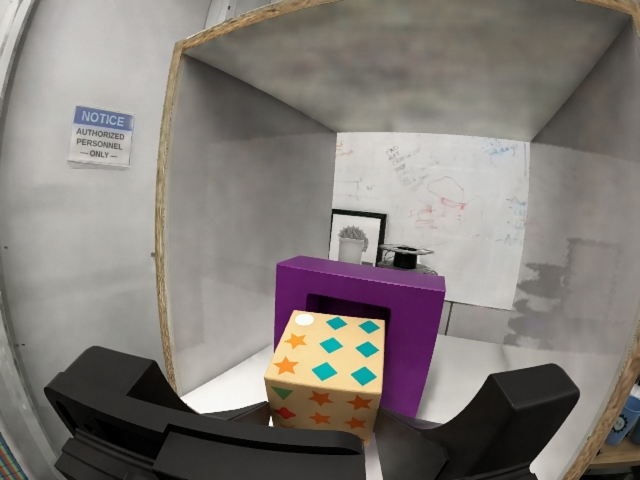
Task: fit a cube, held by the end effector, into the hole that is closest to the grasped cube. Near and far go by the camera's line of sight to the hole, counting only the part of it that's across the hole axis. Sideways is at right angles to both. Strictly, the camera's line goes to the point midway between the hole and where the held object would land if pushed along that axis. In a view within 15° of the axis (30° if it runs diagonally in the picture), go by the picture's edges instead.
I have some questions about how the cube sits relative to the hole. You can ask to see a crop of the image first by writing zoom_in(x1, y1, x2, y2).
zoom_in(220, 220, 440, 440)
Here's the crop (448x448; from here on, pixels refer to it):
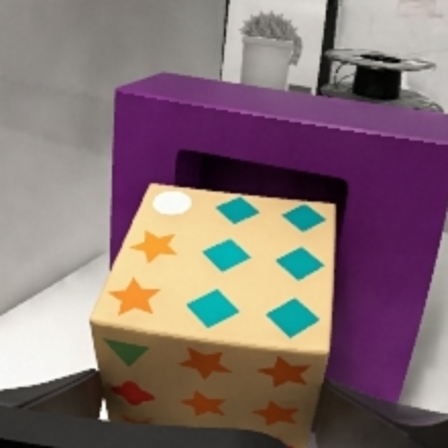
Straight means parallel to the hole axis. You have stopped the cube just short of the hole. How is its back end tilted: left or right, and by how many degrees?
Right, 18°
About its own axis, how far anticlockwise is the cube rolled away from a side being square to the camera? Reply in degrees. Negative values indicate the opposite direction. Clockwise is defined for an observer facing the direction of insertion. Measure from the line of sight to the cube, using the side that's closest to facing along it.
6
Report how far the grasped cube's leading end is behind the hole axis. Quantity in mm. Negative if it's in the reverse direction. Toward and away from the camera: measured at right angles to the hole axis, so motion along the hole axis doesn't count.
0
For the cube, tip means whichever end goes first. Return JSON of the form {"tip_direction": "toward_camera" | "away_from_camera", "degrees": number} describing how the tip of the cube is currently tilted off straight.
{"tip_direction": "toward_camera", "degrees": 9}
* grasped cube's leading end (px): (238, 259)
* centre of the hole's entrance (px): (251, 244)
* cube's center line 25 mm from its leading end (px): (226, 314)
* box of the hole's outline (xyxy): [167, 146, 350, 335]
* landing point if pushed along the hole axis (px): (250, 243)
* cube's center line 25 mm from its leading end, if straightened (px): (210, 294)
